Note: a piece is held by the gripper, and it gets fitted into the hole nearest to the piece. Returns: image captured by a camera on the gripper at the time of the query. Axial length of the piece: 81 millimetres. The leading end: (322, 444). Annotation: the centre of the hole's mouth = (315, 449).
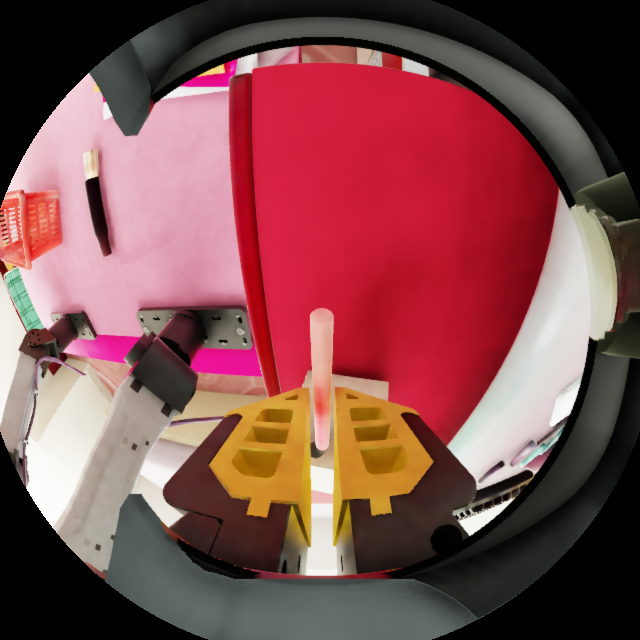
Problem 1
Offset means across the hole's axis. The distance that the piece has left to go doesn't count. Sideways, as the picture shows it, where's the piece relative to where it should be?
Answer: Too far right
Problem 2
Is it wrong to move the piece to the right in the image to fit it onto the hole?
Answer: Yes
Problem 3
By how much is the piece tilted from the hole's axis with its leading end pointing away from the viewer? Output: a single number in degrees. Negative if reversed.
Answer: -1
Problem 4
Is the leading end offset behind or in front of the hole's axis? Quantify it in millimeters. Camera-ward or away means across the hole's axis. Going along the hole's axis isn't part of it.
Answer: 0.6 mm behind
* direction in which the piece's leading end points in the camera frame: [0.01, 0.84, 0.54]
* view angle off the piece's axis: 27°
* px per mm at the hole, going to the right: 1.8
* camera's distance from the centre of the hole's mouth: 13.5 cm
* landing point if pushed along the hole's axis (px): (322, 448)
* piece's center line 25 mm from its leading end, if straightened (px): (322, 421)
